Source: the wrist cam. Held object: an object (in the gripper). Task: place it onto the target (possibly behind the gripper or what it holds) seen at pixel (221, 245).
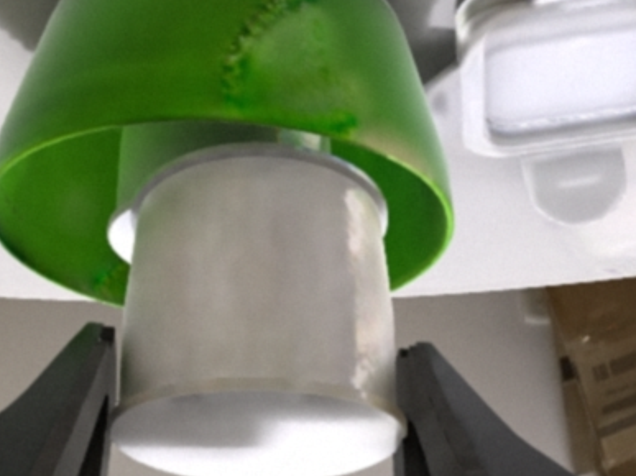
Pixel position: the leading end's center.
(259,218)

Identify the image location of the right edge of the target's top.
(337,248)

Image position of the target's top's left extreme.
(106,240)

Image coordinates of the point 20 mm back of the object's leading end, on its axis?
(258,310)

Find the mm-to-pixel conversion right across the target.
4.7

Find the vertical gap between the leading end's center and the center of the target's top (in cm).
0.39

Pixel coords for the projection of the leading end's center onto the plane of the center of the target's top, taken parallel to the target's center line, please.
(259,200)

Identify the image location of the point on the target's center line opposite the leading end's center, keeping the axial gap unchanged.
(220,262)

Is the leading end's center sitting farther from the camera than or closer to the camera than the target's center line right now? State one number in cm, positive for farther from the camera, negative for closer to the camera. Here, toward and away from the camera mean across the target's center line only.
-2.19

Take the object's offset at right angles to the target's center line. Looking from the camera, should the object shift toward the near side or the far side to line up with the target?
Far side

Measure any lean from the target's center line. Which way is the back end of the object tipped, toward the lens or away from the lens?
Toward the lens

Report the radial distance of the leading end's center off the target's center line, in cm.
2.31
